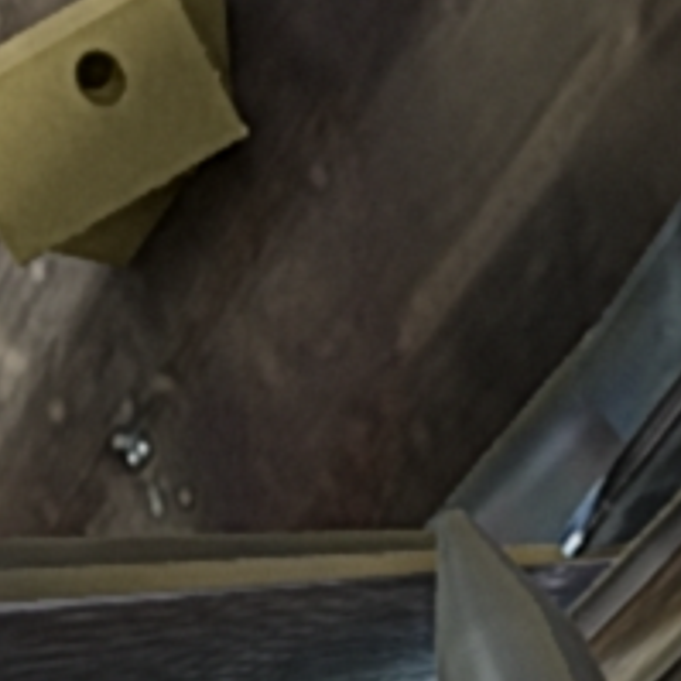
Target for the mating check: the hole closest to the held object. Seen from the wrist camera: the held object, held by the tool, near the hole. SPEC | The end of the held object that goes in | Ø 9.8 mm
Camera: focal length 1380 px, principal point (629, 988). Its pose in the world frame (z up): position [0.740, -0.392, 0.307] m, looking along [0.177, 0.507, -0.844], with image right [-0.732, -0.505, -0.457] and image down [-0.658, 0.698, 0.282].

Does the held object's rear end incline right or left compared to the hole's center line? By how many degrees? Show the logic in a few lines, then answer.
Leading end at (452, 521)
20 mm back along its center line: (486, 605)
If it were straight, that would be at (512, 596)
The difference has a component of 25.9 px left
At about 7.99 px/mm, that's 25.9 / 7.99 = 3.2 mm
Its rear end leans asin(3.2 / 20) = 9° that way, so its leading end points right
Answer: Left, 9 degrees
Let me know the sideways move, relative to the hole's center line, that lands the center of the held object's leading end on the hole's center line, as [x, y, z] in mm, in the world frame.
[0.2, -0.1, 0.4]
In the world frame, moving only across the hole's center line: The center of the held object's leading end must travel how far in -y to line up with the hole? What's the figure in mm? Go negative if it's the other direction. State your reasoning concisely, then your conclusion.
Move right ≈ -0.4 mm, along [-0.39, -0.53, -0.75]
Move down in the image ≈ -0.3 mm, along [-0.32, 0.85, -0.43]
y: -0.4 × -0.53 + -0.3 × 0.85 = 0.0 mm
Answer: 0.0
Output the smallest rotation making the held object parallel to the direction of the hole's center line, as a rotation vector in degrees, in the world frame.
[3, -7, 5]
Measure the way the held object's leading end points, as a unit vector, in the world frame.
[0.79, -0.03, -0.61]
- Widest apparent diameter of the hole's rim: 60 px
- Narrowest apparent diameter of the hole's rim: 49 px
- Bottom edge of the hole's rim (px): (107, 106)
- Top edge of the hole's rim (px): (93, 49)
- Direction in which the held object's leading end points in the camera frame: [-0.29, -0.72, 0.64]
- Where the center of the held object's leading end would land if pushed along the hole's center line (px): (102, 79)
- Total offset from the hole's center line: 0.5 mm
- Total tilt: 9 degrees
